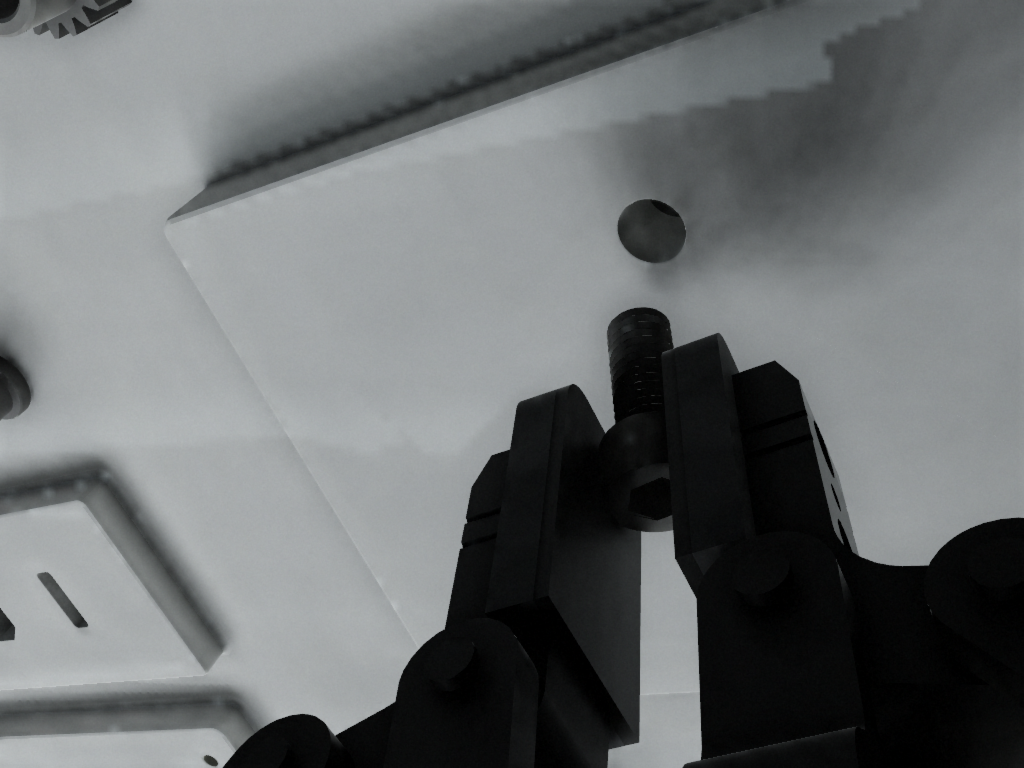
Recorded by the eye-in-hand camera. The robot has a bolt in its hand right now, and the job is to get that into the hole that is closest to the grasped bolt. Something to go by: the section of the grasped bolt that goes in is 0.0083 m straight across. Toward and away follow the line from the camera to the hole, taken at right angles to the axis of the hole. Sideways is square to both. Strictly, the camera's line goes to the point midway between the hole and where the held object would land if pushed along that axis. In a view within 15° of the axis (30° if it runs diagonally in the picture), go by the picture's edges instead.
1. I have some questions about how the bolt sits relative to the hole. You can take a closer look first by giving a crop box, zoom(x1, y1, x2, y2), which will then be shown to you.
zoom(360, 100, 810, 550)
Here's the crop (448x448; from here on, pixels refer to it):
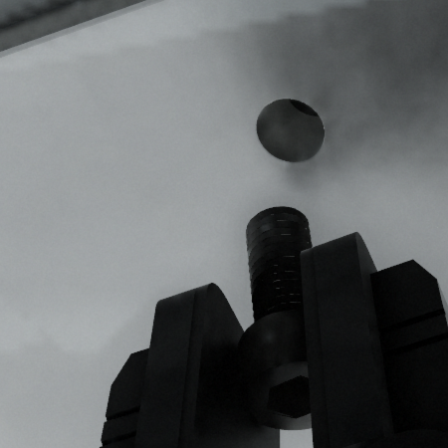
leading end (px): [276, 227]
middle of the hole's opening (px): [290, 131]
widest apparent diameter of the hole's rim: 69 px
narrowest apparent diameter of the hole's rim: 59 px
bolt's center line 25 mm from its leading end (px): [295, 376]
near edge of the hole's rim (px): [304, 104]
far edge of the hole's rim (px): [276, 157]
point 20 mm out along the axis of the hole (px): [246, 208]
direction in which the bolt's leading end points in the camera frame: [-0.01, -0.72, 0.69]
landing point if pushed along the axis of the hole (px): [292, 198]
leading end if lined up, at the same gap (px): [274, 159]
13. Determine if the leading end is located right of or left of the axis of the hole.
right
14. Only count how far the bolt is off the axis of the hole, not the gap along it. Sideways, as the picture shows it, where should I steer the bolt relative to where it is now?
Further left
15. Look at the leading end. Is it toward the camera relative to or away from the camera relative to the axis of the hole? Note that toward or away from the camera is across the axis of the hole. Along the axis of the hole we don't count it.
away
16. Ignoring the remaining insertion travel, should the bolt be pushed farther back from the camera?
No.
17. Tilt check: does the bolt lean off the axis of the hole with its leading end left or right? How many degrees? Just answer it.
left, 23 deg
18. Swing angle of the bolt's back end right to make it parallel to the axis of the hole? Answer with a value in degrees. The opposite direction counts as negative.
-23
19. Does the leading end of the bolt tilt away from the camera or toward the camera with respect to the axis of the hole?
toward
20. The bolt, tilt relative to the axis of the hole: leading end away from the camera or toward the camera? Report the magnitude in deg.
toward, 2 deg
